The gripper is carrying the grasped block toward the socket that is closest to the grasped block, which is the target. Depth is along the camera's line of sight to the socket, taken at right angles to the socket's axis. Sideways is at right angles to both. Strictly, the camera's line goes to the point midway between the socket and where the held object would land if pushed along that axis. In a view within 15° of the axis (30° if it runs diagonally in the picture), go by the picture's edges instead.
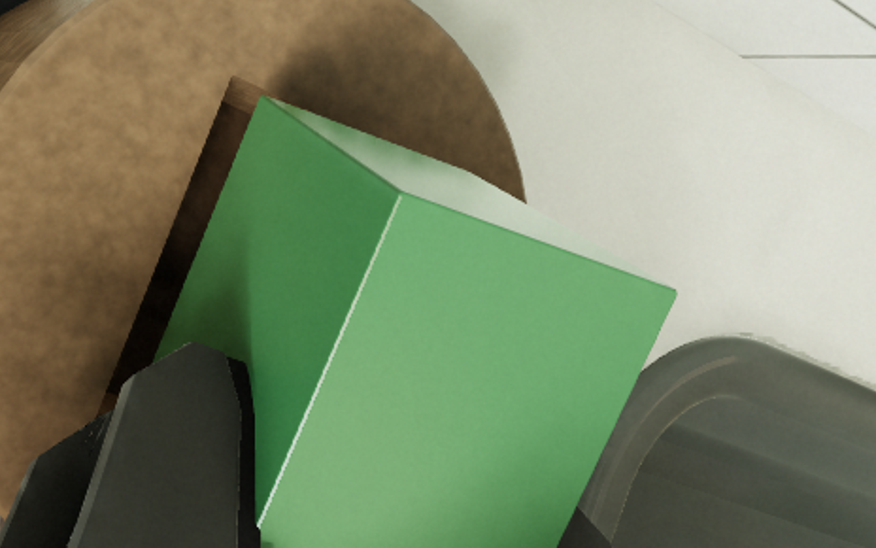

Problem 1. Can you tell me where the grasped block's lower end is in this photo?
(300, 297)
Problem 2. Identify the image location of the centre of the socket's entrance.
(270, 287)
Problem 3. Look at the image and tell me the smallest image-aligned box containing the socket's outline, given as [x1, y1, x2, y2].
[93, 74, 426, 487]
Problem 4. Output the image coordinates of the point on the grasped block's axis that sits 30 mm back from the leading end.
(411, 427)
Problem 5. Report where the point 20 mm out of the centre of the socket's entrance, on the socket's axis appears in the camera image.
(362, 326)
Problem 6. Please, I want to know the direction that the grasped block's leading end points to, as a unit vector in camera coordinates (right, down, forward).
[-0.25, -0.25, 0.94]
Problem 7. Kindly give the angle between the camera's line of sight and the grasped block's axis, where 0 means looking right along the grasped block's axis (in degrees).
28.0°
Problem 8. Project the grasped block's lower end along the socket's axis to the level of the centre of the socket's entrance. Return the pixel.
(269, 284)
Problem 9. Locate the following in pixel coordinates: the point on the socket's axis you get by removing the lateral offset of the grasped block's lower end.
(300, 300)
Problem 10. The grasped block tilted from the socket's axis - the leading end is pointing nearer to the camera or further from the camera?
further
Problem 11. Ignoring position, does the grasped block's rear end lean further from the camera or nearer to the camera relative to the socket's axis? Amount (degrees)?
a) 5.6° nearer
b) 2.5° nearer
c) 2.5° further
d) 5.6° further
a
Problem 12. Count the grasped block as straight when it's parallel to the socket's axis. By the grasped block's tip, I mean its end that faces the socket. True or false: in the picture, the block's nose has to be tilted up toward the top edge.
False
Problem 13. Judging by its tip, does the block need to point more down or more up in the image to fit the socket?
down
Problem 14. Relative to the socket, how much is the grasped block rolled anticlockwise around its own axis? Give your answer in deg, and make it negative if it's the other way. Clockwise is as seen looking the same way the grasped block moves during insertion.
4.5
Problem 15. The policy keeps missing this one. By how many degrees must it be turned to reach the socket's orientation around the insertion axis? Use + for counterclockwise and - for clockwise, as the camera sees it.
-4.5°
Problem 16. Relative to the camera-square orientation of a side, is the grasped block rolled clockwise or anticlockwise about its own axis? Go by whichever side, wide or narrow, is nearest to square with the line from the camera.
anticlockwise
